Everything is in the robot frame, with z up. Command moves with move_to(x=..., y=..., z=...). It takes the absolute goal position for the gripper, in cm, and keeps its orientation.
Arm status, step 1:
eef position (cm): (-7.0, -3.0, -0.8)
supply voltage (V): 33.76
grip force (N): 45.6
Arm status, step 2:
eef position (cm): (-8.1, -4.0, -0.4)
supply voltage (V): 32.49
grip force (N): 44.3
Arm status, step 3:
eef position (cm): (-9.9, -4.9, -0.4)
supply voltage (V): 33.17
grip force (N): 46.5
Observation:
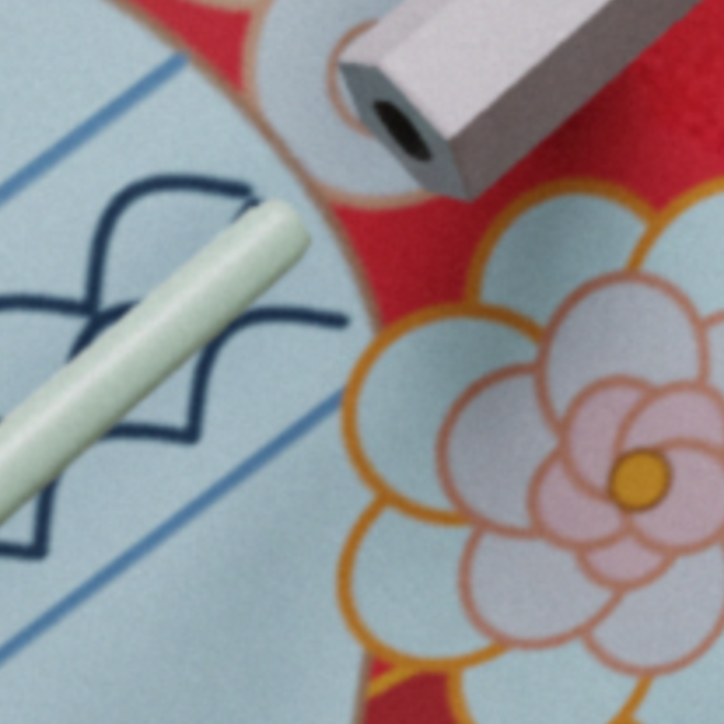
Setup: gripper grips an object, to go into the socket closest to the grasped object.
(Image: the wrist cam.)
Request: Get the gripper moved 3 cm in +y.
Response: move_to(x=-9.9, y=-1.9, z=-0.4)

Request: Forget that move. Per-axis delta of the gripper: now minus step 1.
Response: (-2.9, -1.9, 0.4)
